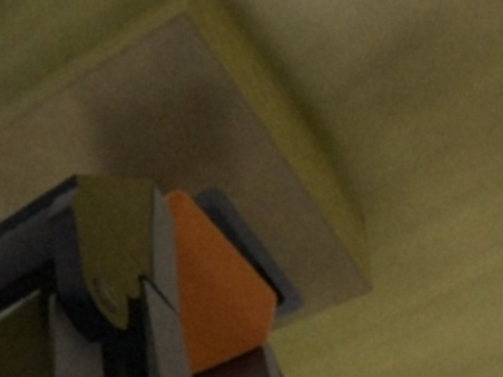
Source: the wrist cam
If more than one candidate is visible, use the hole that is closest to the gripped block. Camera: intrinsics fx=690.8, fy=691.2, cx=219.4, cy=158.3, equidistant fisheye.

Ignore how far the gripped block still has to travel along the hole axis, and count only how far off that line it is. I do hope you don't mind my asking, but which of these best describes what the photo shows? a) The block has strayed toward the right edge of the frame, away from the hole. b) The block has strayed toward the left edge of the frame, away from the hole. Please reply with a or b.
b
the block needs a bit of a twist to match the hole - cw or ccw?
cw
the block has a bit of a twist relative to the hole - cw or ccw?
ccw
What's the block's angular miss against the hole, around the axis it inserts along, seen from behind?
7 degrees counterclockwise
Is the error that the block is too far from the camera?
No
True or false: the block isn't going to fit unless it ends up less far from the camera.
False
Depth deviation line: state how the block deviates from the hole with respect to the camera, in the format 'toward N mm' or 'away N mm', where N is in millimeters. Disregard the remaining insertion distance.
toward 18.3 mm
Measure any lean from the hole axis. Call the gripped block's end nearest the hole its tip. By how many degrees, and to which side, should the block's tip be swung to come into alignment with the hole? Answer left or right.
6 degrees, left
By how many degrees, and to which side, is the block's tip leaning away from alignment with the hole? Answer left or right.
6 degrees, right
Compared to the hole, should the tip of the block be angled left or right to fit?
Left.
